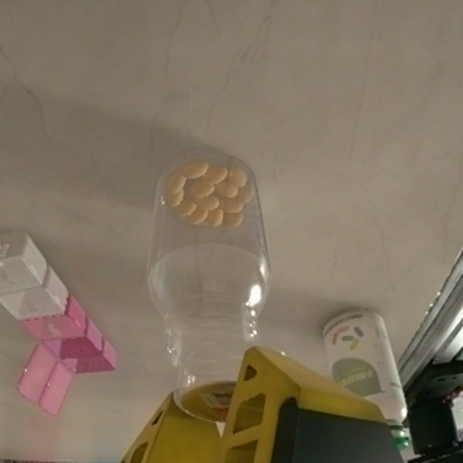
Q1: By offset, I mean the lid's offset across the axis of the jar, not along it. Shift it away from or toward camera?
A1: Away

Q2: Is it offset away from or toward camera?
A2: Toward

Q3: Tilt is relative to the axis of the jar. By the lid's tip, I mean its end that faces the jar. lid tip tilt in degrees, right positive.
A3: 7

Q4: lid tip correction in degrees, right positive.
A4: -7

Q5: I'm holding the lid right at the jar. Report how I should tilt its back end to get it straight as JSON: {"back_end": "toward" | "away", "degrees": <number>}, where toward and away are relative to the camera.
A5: {"back_end": "away", "degrees": 2}

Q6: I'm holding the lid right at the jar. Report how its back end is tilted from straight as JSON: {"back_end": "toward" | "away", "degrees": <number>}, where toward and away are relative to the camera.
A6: {"back_end": "toward", "degrees": 2}

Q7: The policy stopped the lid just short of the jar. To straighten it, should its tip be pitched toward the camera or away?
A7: Its tip should be pitched toward the camera.

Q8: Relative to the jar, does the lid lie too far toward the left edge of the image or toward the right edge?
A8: It lies too far toward the right edge.

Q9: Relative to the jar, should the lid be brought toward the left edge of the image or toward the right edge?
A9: It should be brought toward the left edge.
